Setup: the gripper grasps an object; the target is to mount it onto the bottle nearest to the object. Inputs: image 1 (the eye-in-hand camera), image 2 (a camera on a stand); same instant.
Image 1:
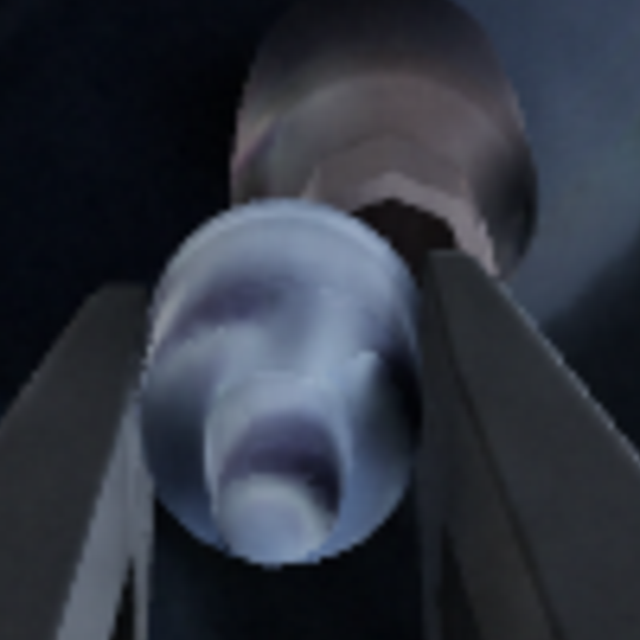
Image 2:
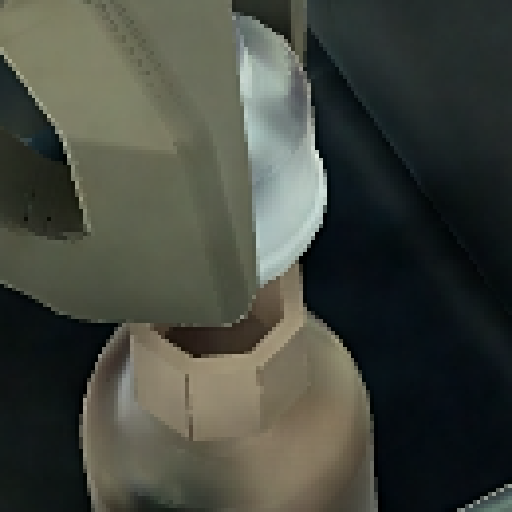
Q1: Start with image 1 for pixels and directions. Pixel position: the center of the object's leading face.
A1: x=289, y=334
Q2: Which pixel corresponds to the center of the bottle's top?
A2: x=389, y=275
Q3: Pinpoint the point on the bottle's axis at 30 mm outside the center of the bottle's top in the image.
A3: x=402, y=518
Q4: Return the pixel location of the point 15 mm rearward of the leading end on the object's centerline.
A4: x=282, y=447
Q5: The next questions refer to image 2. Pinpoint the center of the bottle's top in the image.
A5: x=216, y=299
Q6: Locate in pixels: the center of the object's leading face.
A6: x=202, y=201
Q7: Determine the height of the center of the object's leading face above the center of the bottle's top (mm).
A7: 2.2
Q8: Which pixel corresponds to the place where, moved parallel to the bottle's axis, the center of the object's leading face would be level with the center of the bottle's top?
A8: x=203, y=219
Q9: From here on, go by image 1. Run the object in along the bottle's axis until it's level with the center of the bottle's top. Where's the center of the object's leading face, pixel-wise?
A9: x=290, y=320
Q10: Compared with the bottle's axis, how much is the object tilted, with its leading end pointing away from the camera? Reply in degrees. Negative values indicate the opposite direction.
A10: 0
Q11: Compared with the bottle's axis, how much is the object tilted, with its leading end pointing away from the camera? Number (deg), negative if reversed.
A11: 0
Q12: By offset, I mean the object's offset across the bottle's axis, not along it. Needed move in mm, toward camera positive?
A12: 2.9 mm
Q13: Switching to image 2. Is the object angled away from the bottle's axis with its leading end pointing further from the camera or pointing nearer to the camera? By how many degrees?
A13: 1° further
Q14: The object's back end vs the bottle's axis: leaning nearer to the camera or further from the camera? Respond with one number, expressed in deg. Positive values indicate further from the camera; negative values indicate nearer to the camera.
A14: -1
